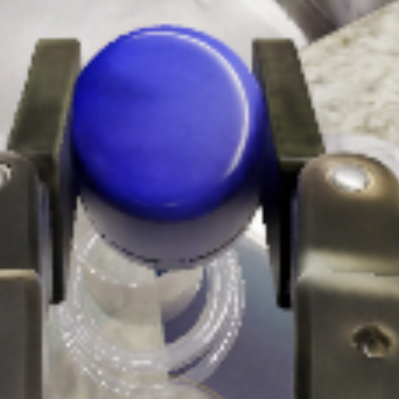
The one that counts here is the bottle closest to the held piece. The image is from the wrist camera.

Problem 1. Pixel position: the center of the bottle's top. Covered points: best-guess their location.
[136, 214]
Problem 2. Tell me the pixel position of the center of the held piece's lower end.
[170, 170]
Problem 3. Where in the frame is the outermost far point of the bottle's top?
[129, 147]
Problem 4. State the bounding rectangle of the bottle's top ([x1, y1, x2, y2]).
[61, 146, 211, 292]
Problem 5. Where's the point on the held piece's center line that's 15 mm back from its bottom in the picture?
[166, 132]
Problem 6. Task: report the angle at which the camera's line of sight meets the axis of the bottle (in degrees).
29
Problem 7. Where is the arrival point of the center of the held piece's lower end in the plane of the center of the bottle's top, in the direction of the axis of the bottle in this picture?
[173, 199]
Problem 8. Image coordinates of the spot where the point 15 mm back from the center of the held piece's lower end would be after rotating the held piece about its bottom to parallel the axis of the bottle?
[165, 116]
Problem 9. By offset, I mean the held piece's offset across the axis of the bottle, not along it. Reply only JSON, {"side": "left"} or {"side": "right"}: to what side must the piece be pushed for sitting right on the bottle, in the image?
{"side": "left"}
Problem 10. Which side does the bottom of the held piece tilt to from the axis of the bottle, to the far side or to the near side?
Far side
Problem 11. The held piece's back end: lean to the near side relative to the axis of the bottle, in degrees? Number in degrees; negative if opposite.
+10
